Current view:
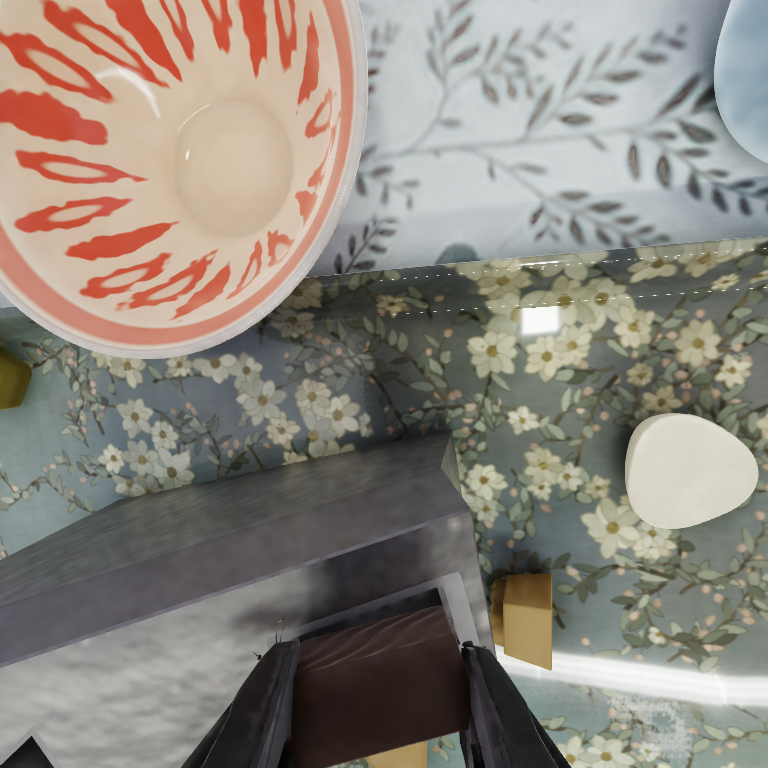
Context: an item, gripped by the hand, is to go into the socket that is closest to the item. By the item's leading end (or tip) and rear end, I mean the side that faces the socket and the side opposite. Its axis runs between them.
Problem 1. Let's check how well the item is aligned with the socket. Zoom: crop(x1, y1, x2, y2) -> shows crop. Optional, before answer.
crop(190, 418, 540, 768)
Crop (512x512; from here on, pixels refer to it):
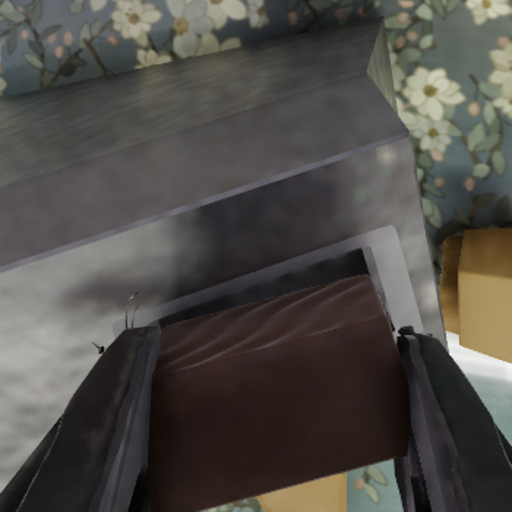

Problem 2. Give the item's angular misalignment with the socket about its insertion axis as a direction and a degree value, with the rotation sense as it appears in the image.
clockwise 1.7 deg

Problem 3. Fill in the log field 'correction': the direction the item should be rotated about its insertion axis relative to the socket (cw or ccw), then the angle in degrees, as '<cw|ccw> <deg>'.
ccw 1.7

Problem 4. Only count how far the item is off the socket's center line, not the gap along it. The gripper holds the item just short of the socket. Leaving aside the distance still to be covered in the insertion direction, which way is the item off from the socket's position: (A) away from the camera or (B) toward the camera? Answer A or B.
B

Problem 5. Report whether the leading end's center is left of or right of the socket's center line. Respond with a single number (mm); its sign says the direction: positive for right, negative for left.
0.0

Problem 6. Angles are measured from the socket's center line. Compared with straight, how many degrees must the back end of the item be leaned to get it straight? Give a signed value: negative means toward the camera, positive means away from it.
+28.9°

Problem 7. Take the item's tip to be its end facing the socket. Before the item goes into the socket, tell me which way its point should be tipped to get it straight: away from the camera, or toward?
Toward

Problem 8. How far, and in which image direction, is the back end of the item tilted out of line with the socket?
6.4° to the left

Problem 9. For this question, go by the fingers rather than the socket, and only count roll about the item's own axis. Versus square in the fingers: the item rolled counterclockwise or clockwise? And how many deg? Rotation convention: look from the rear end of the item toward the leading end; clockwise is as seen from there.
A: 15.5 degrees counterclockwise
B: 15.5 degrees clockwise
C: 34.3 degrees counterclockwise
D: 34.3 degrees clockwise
A

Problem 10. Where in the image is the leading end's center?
(278, 347)

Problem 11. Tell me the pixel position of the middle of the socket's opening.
(273, 329)

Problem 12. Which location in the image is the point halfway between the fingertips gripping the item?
(280, 364)

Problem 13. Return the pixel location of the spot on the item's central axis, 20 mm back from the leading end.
(276, 414)

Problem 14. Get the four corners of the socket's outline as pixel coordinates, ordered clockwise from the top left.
(138, 325), (376, 241), (395, 331), (172, 415)

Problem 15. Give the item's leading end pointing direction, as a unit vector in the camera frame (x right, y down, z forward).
[0.00, 0.16, 0.99]

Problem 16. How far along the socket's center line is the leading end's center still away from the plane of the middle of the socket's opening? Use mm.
5.2 mm

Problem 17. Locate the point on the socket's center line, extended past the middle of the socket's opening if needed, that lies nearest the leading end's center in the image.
(280, 356)

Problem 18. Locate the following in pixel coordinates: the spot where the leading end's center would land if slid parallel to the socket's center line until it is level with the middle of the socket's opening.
(271, 320)
